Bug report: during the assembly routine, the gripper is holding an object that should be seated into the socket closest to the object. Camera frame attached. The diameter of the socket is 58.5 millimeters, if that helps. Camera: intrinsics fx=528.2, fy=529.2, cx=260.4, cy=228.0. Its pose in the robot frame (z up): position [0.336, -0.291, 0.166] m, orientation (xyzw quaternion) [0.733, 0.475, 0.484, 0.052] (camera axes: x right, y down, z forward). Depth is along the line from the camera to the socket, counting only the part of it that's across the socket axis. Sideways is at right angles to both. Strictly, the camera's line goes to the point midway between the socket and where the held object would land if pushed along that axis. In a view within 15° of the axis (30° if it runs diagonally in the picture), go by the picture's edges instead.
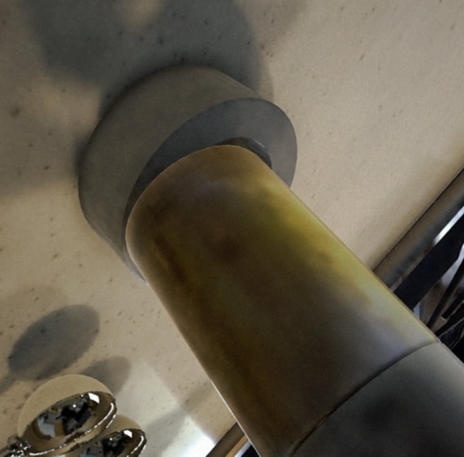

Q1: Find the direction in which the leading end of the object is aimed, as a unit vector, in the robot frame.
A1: [-0.05, 0.13, -0.99]

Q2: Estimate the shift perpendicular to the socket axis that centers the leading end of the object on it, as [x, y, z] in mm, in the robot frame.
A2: [20.2, 18.0, 0.0]

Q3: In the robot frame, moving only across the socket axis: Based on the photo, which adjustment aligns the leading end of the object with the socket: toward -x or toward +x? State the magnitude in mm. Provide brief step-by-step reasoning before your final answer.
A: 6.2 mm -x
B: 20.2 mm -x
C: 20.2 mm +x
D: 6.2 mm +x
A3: Move toward the bottom of the picture ≈ -7.9 mm, along [0.42, -0.91, 0.00]
Move away from the viewer ≈ 25.8 mm, along [0.91, 0.42, 0.00]
x: -7.9 × 0.42 + 25.8 × 0.91 = 20.2 mm
Answer: C

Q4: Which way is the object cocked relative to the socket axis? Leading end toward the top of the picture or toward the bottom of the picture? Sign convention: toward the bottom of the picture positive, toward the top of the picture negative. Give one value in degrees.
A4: -8

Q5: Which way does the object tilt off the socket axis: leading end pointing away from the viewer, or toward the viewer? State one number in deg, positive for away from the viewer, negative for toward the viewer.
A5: 0

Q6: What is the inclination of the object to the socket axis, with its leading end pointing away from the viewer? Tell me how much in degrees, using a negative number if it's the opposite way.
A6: 0

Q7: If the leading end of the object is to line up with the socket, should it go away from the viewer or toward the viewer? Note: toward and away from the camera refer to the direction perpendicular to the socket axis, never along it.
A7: away

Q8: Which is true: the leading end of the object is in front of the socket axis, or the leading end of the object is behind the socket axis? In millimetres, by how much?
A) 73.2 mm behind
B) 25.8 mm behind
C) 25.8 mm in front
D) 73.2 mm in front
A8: C

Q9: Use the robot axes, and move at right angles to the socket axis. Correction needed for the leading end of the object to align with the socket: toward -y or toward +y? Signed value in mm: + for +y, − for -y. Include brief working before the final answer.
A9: Move toward the bottom of the picture ≈ -7.9 mm, along [0.42, -0.91, 0.00]
Move away from the viewer ≈ 25.8 mm, along [0.91, 0.42, 0.00]
y: -7.9 × -0.91 + 25.8 × 0.42 = 18.0 mm
Answer: +18.0

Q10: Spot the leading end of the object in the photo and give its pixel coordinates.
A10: [199, 211]

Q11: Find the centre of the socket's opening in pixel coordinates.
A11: [219, 201]

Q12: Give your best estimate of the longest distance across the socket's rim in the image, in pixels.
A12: 142 px

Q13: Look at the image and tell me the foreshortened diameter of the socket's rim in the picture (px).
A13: 86 px

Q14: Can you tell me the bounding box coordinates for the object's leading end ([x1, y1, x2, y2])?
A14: [124, 143, 264, 270]

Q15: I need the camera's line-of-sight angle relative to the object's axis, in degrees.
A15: 52°

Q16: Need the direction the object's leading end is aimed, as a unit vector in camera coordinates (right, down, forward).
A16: [-0.56, -0.64, 0.53]

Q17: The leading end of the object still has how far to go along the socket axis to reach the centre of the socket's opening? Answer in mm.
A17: 15.2 mm

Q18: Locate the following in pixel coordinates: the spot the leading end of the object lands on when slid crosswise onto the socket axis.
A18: [243, 221]
